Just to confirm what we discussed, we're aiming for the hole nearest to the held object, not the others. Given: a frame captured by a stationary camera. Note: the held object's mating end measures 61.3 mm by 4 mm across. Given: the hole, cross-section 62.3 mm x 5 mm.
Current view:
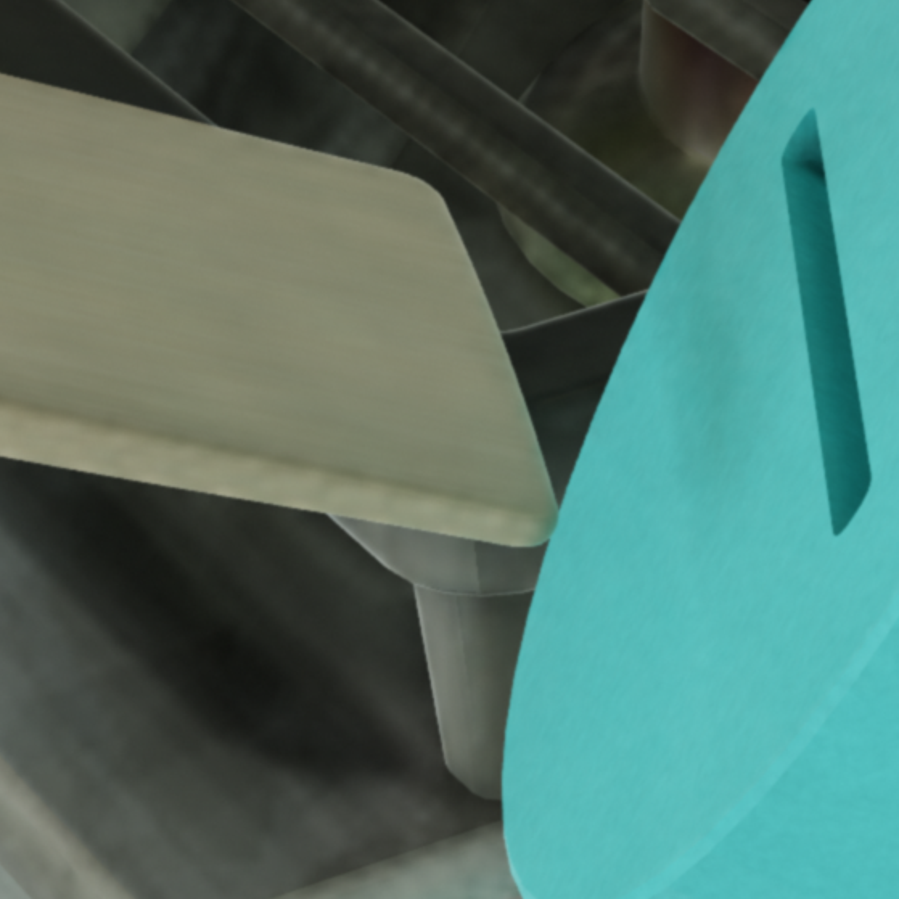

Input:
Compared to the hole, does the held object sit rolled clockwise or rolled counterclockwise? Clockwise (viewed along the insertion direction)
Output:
counterclockwise
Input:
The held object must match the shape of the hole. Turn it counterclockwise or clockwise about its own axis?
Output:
clockwise
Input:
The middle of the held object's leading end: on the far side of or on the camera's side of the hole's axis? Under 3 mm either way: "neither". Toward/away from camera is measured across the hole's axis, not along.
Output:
far side
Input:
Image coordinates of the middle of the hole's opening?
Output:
[823, 309]
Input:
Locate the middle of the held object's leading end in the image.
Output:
[505, 359]
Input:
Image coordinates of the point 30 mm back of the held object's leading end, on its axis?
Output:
[119, 282]
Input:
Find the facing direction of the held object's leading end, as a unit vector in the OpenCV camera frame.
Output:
[0.92, 0.17, 0.35]
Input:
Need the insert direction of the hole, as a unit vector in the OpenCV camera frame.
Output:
[0.85, 0.41, 0.33]
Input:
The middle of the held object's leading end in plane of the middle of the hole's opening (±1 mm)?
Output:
no
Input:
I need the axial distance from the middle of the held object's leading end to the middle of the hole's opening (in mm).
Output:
12.9 mm
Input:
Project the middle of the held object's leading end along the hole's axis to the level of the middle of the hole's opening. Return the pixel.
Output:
[654, 433]
